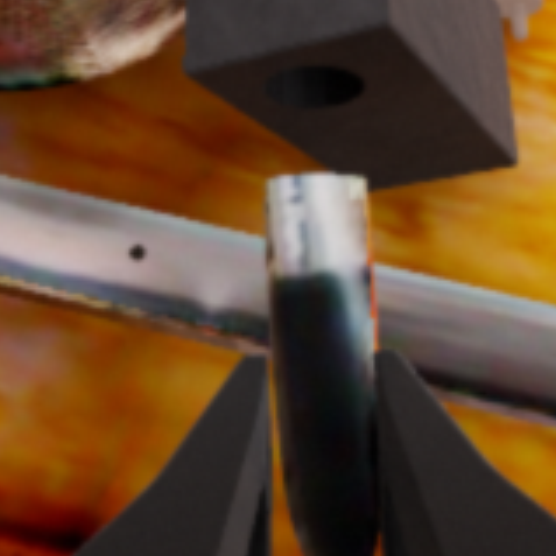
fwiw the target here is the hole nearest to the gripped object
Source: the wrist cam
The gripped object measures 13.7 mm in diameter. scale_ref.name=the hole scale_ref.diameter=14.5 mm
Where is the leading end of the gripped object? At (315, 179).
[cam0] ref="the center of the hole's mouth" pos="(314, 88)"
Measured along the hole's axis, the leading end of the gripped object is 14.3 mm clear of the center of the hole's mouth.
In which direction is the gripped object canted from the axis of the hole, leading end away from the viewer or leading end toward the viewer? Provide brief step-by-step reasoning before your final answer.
If it were straight, the gripped object would be seen about 71° from end-on
It's seen about 82° from end-on
Its back end leans 82 - 71 = 11° away from the viewer, so its leading end points toward the viewer
=> toward
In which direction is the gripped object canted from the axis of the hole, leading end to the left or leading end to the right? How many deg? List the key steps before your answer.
Leading end at (315, 179)
30 mm back along its center line: (326, 421)
If it were straight, that would be at (321, 423)
The difference has a component of 5.7 px to the right
At about 8.32 px/mm, that's 5.7 / 8.32 = 0.7 mm
Its back end leans asin(0.7 / 30) = 1° that way, so its leading end points to the left
=> left, 1 deg
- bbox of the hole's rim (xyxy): [262, 66, 364, 107]
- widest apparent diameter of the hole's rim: 102 px
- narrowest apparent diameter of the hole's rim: 42 px
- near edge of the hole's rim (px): (313, 65)
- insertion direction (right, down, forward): [-0.04, -0.91, 0.41]
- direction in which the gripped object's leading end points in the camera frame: [-0.05, -0.97, 0.24]
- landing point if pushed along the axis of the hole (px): (312, 80)
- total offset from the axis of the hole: 2.5 mm
